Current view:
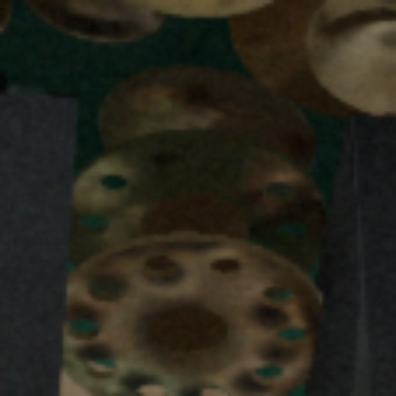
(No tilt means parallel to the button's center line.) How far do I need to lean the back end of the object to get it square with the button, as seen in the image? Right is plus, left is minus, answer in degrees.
-8.4°
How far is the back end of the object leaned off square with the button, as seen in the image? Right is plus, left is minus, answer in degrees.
8.4°
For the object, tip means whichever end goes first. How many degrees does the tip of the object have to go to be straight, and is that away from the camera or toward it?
13.1°, toward the camera
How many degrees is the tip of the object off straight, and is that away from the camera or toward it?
13.1°, away from the camera
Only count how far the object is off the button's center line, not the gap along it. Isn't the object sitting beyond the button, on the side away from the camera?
No
